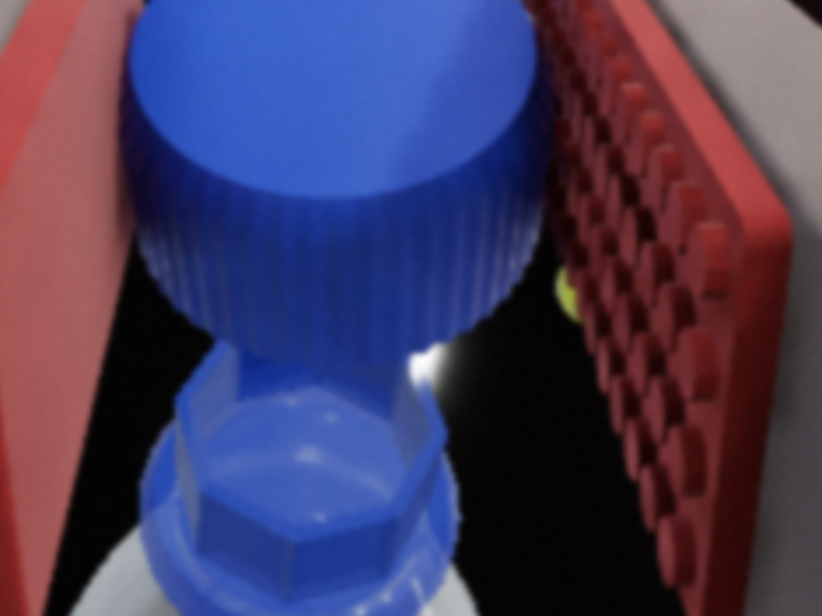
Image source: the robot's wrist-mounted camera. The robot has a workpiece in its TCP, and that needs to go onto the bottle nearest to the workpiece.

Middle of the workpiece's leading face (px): (338, 198)
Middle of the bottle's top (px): (311, 415)
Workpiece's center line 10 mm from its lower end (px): (335, 106)
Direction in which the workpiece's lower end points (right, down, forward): [0.00, 0.68, 0.74]
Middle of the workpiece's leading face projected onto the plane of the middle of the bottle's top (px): (310, 417)
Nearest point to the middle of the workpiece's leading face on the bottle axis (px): (339, 196)
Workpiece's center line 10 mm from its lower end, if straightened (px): (350, 107)
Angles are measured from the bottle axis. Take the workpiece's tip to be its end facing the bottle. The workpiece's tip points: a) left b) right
b
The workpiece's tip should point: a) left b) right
a
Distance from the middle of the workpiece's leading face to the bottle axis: 0.2 mm
